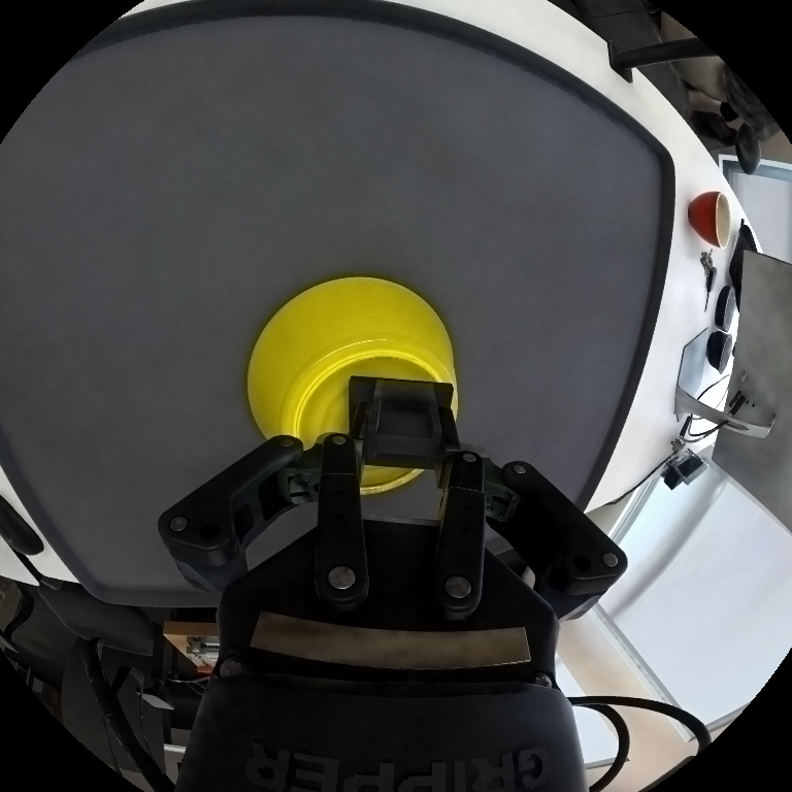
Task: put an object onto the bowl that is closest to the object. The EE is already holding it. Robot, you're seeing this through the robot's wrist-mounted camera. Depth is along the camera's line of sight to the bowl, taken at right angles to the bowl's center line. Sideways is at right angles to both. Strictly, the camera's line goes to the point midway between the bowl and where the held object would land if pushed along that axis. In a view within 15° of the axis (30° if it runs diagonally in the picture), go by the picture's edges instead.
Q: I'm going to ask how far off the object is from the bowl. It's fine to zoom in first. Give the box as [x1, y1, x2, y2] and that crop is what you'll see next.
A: [200, 230, 540, 570]
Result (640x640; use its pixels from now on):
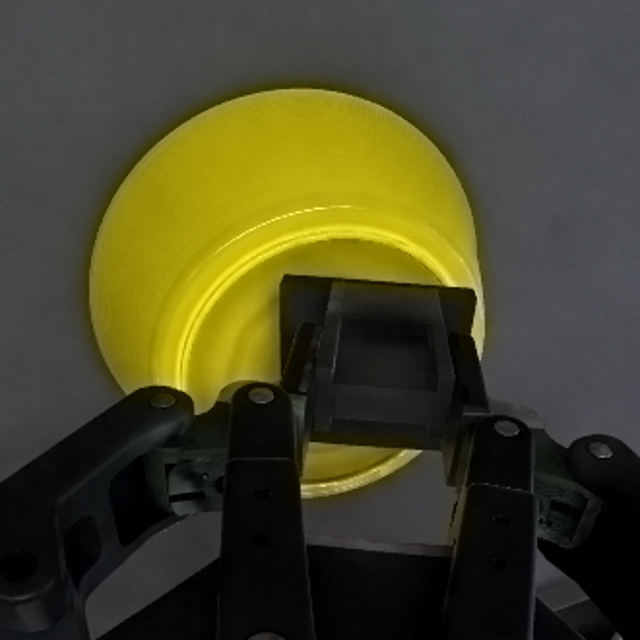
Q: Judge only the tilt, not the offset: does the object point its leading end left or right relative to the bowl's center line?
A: Right
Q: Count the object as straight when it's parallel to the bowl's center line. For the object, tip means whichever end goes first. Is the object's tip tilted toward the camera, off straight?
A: No.
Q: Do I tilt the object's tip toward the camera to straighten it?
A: Yes.
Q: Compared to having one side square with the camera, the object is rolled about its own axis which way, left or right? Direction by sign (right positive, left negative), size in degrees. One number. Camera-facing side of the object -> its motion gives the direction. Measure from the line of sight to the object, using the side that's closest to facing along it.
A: 2
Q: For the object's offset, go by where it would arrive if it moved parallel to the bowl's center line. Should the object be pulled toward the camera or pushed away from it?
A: pushed
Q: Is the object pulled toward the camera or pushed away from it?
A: pulled
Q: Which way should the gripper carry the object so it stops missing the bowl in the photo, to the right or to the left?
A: It should carry it to the left.
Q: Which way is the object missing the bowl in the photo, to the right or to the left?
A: It's missing it to the right.
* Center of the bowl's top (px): (330,371)
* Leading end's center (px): (371,367)
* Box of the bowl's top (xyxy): [156, 204, 483, 499]
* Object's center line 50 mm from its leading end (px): (367,466)
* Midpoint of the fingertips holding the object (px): (382,360)
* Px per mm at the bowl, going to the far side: 2.3
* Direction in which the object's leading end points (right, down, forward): [0.02, -0.42, 0.91]
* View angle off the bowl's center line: 35°
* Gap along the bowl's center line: 15.7 mm
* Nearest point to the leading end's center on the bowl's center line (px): (342,396)
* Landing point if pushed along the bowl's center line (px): (357,344)
